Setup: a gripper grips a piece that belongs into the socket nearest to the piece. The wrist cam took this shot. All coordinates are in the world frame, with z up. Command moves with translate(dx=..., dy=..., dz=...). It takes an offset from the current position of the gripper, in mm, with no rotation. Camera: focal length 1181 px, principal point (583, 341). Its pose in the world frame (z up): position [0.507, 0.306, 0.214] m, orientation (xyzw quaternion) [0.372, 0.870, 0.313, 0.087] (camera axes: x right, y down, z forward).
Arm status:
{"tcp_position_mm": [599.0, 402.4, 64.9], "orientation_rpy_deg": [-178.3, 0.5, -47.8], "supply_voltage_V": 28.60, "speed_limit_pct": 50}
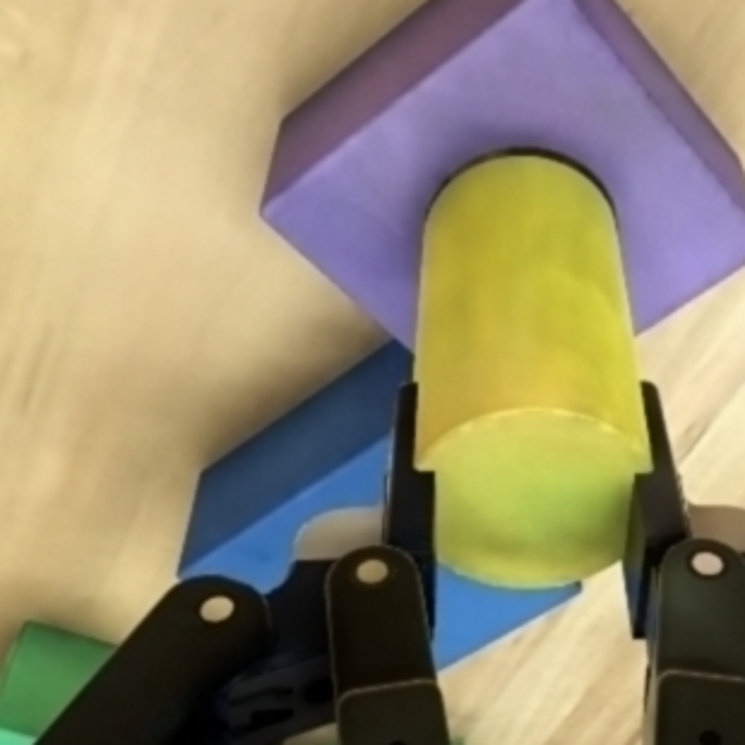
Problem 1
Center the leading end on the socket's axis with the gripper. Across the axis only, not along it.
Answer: translate(dx=1.0, dy=1.5, dz=0.0)
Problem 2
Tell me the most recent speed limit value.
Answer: 50%
